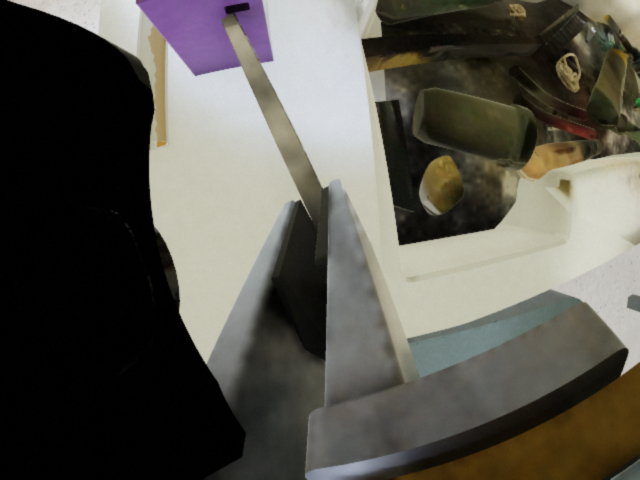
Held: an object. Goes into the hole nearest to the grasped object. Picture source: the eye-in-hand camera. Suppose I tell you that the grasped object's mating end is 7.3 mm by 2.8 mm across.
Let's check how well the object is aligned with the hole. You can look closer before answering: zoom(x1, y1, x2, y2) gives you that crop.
zoom(180, 0, 280, 100)
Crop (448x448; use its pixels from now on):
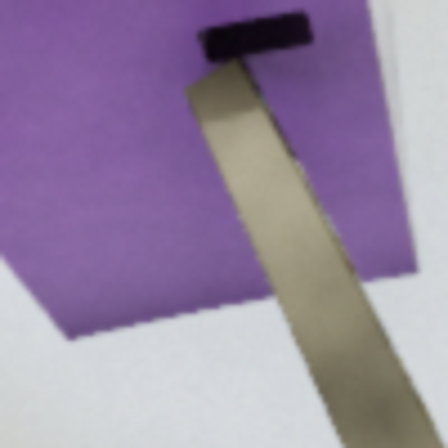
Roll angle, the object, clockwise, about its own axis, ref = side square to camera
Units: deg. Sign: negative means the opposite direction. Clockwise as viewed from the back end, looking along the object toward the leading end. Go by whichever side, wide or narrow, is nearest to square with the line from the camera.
-9
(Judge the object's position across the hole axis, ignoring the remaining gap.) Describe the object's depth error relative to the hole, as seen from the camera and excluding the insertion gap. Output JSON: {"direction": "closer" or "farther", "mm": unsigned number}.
{"direction": "farther", "mm": 3}
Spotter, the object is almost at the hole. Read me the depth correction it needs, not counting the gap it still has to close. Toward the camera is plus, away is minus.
+3 mm
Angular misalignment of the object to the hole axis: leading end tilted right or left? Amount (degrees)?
left, 17°
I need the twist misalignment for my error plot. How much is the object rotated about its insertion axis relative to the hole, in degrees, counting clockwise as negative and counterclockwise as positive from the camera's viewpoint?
12°
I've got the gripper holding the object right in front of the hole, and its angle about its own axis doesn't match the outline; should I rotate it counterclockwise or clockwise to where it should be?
Rotate it 12° clockwise.
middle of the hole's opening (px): (255, 36)
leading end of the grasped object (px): (215, 78)
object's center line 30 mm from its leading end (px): (333, 321)
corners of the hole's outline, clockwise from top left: (194, 30), (306, 9), (314, 43), (207, 63)
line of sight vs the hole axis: 52°
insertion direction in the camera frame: [-0.13, -0.99, -0.10]
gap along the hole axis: 2 mm
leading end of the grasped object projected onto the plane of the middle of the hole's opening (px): (214, 60)
